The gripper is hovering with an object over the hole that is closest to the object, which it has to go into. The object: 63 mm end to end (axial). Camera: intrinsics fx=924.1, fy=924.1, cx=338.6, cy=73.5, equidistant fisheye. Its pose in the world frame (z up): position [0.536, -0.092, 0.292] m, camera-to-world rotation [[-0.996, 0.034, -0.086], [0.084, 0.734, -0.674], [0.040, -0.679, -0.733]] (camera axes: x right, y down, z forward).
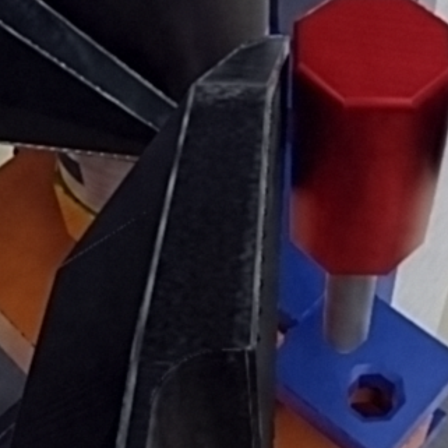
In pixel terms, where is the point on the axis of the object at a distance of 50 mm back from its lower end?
[366, 131]

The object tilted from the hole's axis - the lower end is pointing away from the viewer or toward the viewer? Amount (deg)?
Away, 0.6°

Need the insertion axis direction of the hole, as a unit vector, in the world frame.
[0.00, 0.00, -1.00]

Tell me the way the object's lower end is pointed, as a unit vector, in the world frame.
[0.00, -0.01, -1.00]

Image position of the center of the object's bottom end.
[343, 345]

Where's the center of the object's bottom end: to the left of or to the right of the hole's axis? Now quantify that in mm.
Left, 5.3 mm

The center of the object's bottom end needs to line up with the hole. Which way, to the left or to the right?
Right

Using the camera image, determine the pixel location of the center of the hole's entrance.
[372, 392]

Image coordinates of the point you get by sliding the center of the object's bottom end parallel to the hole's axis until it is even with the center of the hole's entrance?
[340, 373]

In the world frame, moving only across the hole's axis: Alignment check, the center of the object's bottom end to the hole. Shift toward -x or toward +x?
-x
